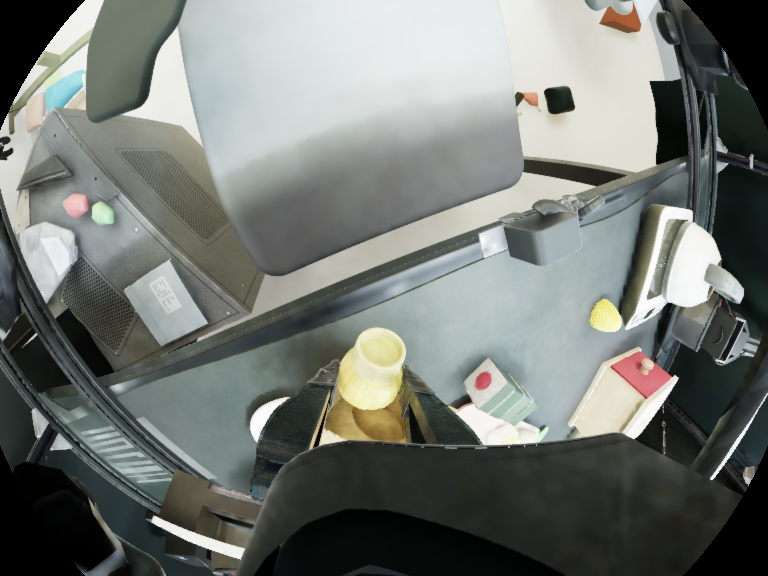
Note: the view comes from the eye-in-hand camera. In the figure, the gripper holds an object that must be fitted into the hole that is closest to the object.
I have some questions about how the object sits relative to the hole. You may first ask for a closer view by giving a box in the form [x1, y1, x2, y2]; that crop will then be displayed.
[280, 280, 460, 460]
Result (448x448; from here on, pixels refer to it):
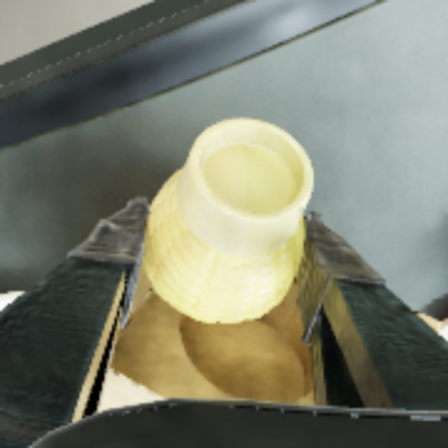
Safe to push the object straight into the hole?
No. Tilt the object's back end 9° away from the camera, pivoting on its leading end. Shift the object 17.8 mm right and 8.3 mm towards the camera. Then guide it straight in.
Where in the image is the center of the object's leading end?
(216, 255)
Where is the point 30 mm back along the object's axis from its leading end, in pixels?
(243, 190)
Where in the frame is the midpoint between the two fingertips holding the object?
(227, 215)
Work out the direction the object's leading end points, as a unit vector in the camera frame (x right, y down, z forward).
[-0.23, 0.72, 0.66]
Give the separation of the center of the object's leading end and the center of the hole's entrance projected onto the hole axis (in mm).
11.0 mm
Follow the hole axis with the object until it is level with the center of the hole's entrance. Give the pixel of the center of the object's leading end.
(206, 279)
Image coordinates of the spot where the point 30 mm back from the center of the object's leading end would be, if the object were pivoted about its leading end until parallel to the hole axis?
(249, 175)
